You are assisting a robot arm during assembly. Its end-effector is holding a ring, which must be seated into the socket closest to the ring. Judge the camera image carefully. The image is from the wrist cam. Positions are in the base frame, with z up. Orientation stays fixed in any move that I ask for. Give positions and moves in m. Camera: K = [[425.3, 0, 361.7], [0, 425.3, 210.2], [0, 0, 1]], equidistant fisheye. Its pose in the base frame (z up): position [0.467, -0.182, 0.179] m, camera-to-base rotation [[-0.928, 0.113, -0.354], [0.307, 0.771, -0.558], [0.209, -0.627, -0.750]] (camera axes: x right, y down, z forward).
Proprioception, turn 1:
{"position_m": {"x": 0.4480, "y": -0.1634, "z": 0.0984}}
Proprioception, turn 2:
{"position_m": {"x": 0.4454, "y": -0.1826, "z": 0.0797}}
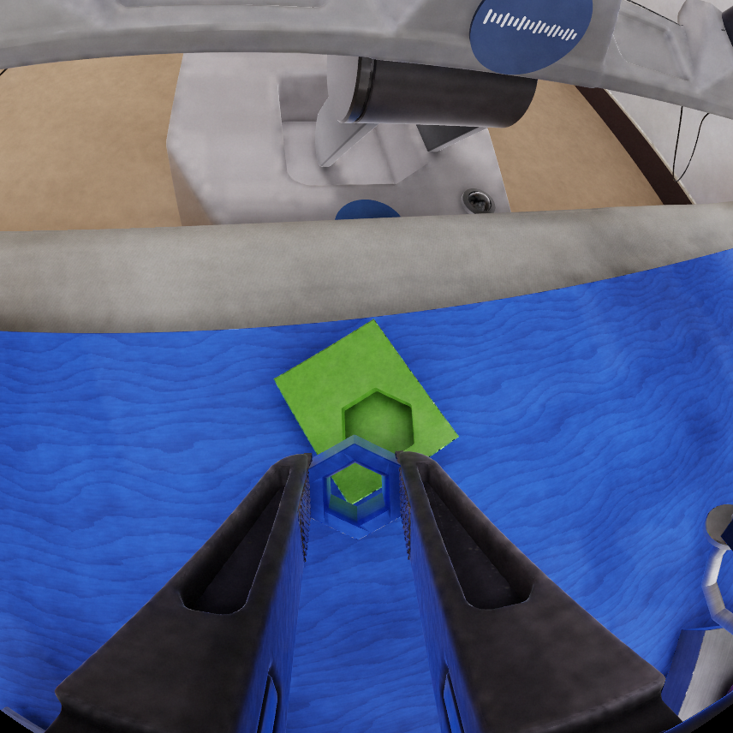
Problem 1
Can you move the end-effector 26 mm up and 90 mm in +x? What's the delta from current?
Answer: {"x": 0.0900, "y": 0.0000, "z": 0.0260}
